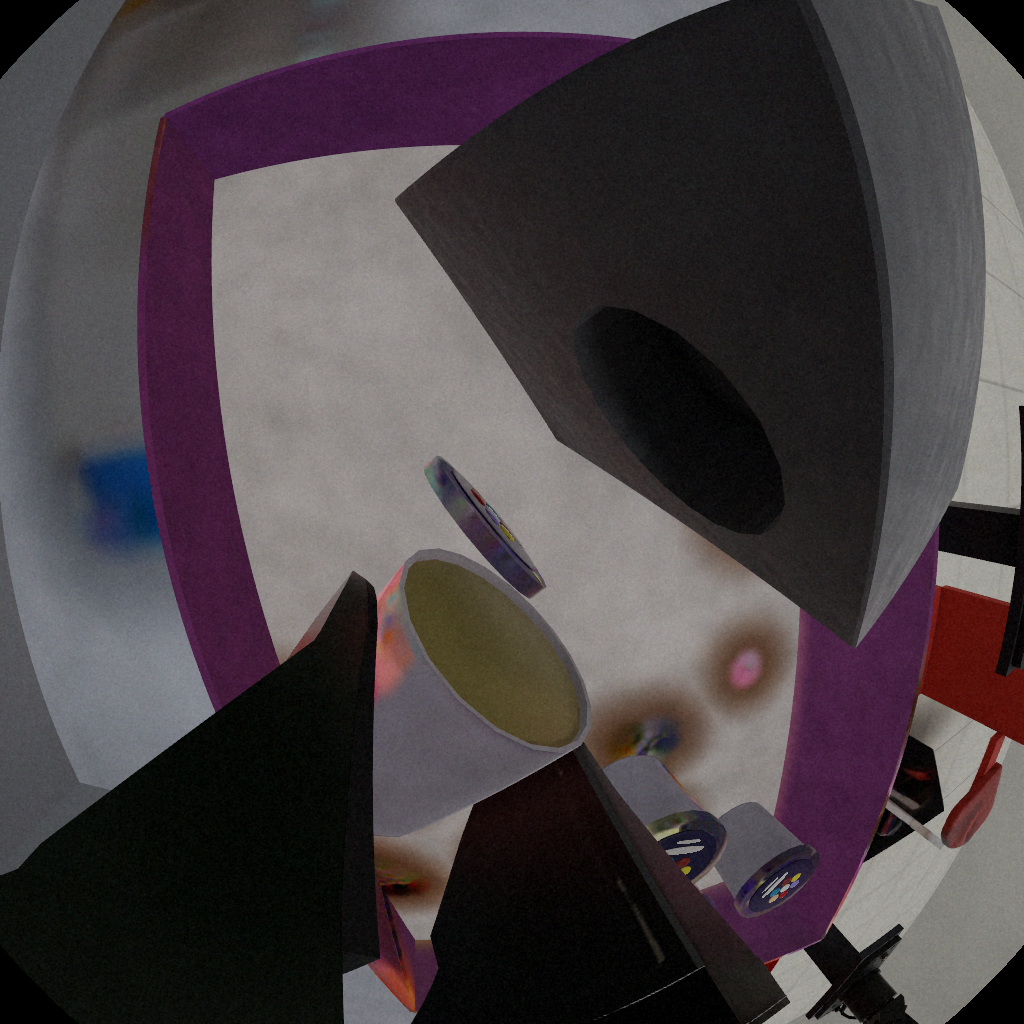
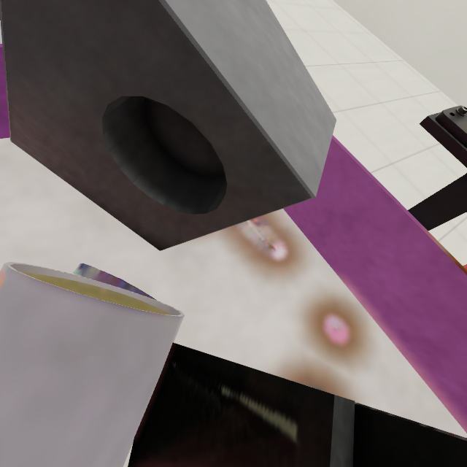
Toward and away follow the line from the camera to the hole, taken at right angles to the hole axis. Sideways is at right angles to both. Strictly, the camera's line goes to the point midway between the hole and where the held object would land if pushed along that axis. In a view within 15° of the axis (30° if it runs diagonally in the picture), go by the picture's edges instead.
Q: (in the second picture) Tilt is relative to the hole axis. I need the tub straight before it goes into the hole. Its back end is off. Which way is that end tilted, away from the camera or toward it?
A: Away from the camera.

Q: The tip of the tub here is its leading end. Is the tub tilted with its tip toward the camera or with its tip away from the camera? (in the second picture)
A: It's tilted 12.3° with its tip toward the camera.

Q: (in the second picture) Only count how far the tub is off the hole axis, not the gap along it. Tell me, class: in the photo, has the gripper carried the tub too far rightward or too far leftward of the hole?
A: It has carried it too far rightward.

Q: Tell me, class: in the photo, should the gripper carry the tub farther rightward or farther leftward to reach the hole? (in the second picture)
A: It should carry it farther leftward.

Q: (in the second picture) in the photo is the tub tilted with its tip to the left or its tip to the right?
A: left

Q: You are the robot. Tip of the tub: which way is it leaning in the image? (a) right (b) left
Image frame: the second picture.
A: b

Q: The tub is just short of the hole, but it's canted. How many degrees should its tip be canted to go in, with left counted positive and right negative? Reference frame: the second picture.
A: -12.7°
